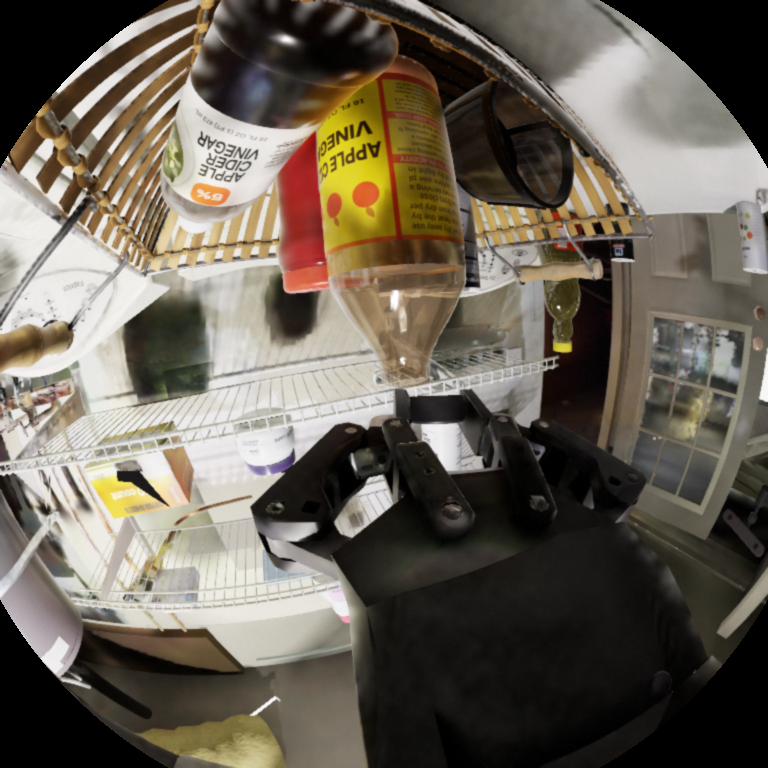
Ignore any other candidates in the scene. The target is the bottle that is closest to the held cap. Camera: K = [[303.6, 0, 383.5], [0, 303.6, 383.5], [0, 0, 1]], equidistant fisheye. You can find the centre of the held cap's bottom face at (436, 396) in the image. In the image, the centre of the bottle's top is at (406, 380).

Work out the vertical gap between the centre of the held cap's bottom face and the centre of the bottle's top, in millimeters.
8.3 mm

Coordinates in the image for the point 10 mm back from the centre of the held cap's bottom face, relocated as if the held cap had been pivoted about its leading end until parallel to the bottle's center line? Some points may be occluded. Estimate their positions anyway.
(436, 413)

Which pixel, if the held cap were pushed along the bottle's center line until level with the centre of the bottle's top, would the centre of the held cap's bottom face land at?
(435, 381)

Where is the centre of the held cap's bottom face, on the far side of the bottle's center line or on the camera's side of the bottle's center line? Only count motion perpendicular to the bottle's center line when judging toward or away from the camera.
camera's side

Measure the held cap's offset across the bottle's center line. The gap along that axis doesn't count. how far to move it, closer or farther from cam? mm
farther, 4.1 mm

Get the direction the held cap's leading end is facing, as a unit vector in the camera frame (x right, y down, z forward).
[-0.02, -1.00, 0.07]

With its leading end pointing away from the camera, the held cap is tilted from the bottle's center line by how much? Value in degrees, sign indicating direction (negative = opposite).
21

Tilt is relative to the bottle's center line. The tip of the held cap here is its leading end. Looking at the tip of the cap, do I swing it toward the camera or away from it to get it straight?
Toward

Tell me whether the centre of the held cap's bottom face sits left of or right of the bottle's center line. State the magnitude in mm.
right, 15.6 mm

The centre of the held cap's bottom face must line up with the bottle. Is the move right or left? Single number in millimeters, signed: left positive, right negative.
15.6
